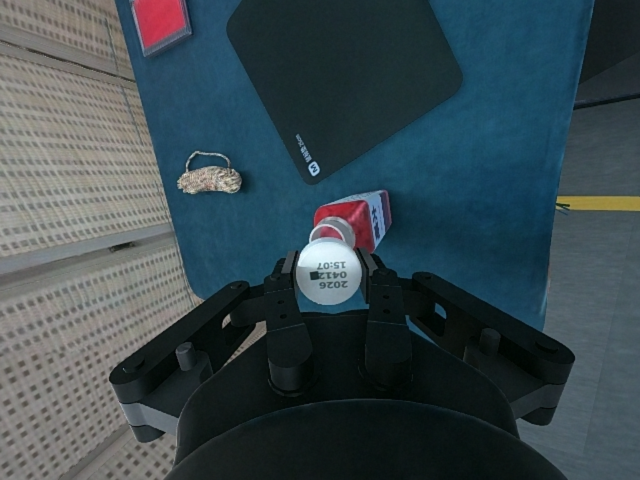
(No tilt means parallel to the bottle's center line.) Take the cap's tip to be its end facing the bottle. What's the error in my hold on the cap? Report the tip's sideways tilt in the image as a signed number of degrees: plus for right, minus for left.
-24°
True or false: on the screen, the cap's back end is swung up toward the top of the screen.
True
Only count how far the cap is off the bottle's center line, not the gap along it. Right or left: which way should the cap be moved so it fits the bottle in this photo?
left
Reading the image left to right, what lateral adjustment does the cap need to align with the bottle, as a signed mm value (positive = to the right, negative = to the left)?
-18 mm
